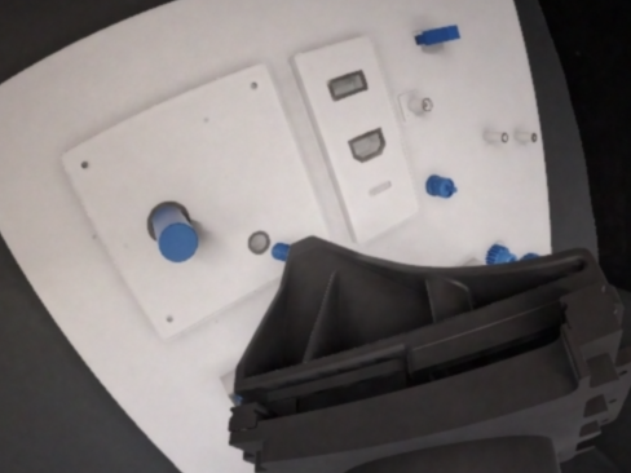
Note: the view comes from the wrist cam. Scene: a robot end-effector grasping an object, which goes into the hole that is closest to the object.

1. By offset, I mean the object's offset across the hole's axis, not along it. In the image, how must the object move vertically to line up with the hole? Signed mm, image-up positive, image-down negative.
-1.6 mm
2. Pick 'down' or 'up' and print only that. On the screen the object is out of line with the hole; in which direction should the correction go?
down
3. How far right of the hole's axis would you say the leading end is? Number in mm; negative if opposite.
2.0
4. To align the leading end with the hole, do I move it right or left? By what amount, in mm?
left, 2.0 mm
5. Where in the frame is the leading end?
(278, 250)
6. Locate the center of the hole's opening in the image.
(259, 242)
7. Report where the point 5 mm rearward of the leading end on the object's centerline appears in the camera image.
(284, 252)
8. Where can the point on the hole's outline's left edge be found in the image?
(251, 243)
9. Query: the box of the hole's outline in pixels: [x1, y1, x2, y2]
[251, 234, 267, 250]
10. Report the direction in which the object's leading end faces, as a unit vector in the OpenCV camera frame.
[-0.69, -0.20, 0.70]
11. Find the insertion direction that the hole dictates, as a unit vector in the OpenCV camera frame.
[-0.45, -0.31, 0.84]
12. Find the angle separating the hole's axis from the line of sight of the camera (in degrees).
23.0°
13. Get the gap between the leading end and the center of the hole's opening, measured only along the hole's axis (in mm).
23.7 mm
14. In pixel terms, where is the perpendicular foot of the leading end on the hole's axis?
(274, 254)
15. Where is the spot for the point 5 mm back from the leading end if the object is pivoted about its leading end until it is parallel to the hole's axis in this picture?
(281, 253)
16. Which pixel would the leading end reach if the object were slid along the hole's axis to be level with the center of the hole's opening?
(262, 239)
